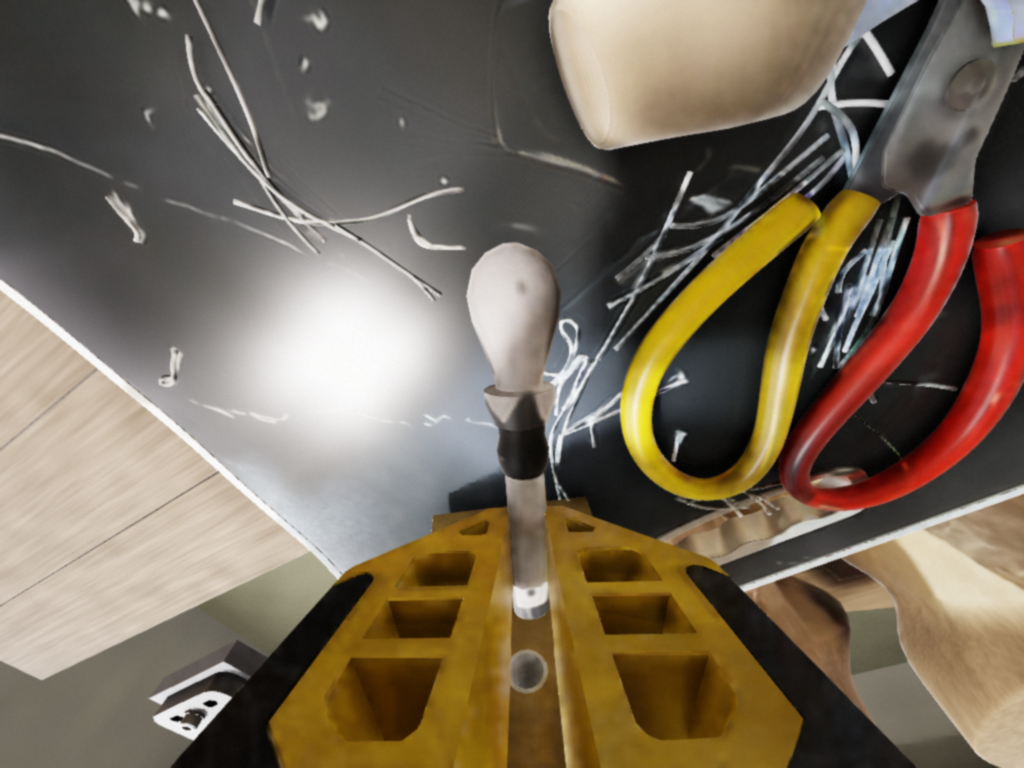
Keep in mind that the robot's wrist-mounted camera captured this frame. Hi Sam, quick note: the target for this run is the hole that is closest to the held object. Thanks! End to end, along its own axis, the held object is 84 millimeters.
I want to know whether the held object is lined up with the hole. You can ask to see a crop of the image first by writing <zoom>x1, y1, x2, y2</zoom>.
<zoom>360, 410, 690, 740</zoom>
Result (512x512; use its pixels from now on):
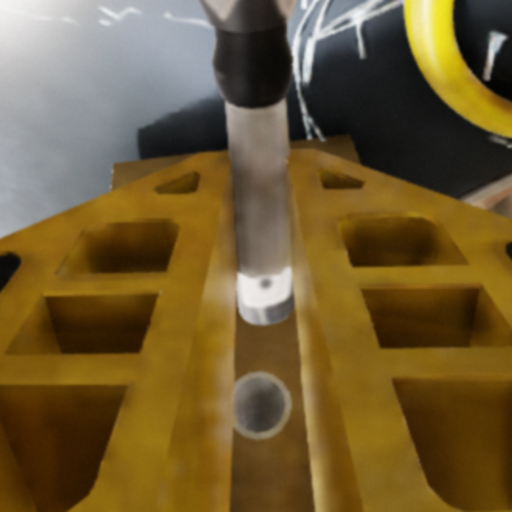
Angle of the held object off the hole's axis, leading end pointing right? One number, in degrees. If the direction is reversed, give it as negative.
-1
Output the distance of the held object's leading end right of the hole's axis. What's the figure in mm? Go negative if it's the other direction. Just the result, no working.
2.5
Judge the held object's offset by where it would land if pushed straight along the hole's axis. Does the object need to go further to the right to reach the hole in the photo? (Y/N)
N
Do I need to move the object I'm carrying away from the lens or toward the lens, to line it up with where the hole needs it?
I need to move it away from the lens.
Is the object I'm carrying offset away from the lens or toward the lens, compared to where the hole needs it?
It's offset toward the lens.
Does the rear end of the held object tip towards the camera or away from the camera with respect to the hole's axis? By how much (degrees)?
11 deg away
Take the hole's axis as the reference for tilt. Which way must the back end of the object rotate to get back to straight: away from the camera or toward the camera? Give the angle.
Toward the camera, 11°
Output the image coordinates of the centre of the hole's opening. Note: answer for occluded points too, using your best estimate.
(258, 404)
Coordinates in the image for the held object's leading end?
(266, 314)
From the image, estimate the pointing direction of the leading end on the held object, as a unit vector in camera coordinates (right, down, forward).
[0.05, 0.96, 0.28]
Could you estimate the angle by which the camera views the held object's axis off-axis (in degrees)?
43
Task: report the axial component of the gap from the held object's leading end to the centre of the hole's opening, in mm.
31.1
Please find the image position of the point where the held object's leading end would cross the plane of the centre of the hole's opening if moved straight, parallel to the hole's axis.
(274, 421)
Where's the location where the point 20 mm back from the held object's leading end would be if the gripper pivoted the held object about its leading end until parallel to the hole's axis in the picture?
(261, 226)
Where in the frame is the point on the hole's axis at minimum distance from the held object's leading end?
(249, 297)
